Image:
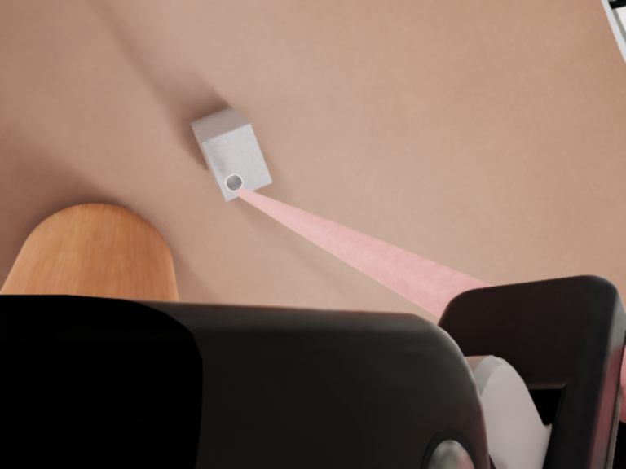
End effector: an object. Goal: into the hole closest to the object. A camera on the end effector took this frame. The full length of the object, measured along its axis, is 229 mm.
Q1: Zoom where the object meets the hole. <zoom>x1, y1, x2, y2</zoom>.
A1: <zoom>200, 150, 300, 250</zoom>
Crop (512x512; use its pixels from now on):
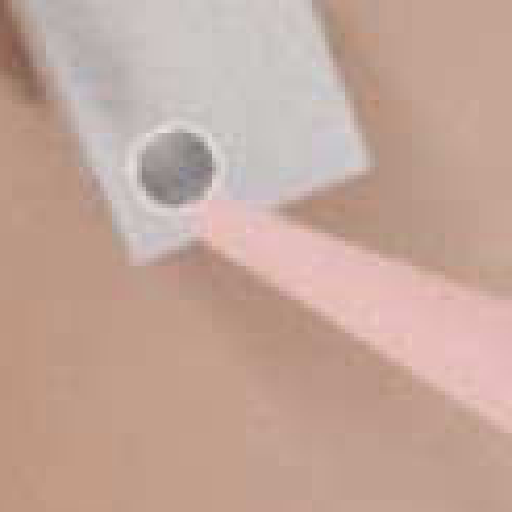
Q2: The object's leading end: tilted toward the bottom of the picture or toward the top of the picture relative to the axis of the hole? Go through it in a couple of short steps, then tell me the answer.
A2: Leading end at (206, 215)
50 mm back along its center line: (354, 288)
If it were straight, that would be at (321, 395)
The difference has a component of 101.2 px toward the top of the picture
At about 13.5 px/mm, that's 101.2 / 13.5 = 7.5 mm
Its tail end leans asin(7.5 / 50) = 9° that way, so its leading end points toward the bottom of the picture
Answer: down
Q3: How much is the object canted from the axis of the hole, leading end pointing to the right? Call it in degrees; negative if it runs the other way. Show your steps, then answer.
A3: Leading end at (206, 215)
50 mm back along its center line: (354, 288)
If it were straight, that would be at (321, 395)
The difference has a component of 38.0 px to the right
At about 13.96 px/mm, that's 38.0 / 13.96 = 2.7 mm
Its tail end leans asin(2.7 / 50) = 3° that way, so its leading end points to the left
Answer: -3
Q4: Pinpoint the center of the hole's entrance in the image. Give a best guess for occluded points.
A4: (175, 168)
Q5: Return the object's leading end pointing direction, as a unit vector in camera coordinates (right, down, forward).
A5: [-0.32, -0.17, 0.93]
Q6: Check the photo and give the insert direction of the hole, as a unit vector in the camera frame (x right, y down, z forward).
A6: [-0.27, -0.32, 0.91]
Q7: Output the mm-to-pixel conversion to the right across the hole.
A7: 11.0
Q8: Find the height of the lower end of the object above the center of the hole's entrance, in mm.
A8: 17.2
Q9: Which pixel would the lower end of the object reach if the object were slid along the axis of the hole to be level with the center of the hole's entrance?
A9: (176, 166)
